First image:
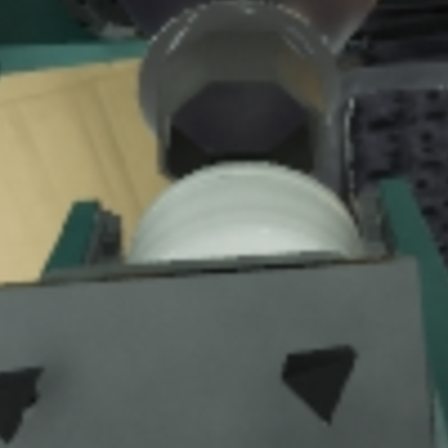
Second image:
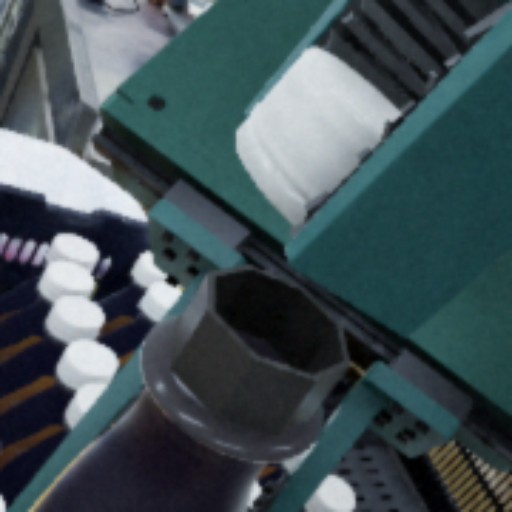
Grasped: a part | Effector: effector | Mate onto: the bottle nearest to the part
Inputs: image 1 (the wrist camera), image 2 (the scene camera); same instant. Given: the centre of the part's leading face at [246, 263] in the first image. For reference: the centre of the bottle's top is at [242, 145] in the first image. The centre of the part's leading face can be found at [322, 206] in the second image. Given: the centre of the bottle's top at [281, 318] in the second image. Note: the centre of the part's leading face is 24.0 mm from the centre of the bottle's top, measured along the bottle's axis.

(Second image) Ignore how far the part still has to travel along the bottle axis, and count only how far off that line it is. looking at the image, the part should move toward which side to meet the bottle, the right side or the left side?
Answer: the right side
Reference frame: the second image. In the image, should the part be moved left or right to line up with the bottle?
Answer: Right
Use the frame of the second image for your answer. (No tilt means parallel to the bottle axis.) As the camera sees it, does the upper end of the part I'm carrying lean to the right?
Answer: Yes
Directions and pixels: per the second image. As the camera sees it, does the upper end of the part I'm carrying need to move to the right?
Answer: No
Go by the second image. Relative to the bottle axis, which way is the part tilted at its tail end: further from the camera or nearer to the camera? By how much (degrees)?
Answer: 4.2 deg further
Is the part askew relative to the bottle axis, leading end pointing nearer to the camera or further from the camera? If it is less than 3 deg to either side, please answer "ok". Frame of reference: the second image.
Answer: nearer
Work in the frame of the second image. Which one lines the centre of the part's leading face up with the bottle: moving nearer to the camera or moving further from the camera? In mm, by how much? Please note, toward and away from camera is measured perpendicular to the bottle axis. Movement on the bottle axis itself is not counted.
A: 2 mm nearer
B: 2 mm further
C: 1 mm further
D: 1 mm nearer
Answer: B
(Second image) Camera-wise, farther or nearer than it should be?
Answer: Nearer
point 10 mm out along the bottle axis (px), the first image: [243, 181]
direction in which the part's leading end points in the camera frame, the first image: [-0.03, -0.36, 0.93]
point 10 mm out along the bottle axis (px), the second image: [308, 279]
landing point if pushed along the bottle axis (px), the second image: [255, 309]
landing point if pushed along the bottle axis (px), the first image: [243, 169]
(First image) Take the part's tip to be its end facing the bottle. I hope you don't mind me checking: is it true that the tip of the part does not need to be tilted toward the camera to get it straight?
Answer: No
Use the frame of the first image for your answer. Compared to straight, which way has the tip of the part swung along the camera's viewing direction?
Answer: Away from the camera
